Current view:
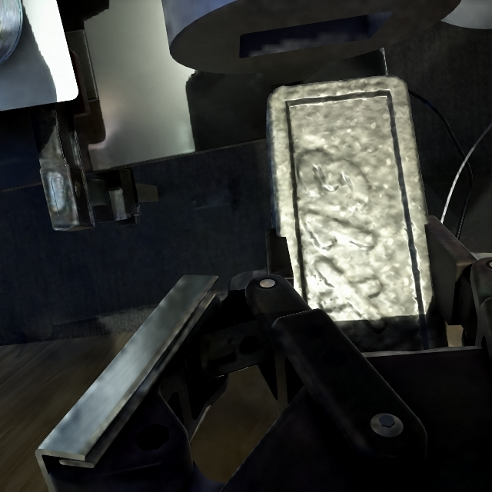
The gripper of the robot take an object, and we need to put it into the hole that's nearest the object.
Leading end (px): [330, 97]
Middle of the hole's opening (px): [310, 36]
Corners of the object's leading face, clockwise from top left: [273, 82], [398, 70], [379, 109], [273, 119]
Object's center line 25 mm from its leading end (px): [337, 158]
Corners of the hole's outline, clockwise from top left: [238, 34], [395, 10], [370, 38], [239, 58]
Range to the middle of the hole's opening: 19.8 cm
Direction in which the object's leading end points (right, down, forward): [-0.07, -0.98, 0.20]
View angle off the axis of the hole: 75 degrees
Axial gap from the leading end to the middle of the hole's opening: 23.5 mm
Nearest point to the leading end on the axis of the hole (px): [317, 99]
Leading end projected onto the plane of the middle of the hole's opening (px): [322, 33]
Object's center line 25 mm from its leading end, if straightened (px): [338, 162]

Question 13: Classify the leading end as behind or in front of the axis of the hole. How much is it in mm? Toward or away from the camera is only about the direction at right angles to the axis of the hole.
0.5 mm in front

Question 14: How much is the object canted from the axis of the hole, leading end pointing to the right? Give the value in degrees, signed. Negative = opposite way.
0

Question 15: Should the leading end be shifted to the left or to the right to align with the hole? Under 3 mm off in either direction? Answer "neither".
Left

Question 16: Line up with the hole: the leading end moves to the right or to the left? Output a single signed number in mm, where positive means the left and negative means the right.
4.9

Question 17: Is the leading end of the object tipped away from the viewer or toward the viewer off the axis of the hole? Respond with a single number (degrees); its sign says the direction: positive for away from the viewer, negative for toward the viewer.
20

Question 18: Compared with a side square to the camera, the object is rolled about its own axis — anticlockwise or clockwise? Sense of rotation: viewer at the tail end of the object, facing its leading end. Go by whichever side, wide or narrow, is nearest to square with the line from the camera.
Clockwise
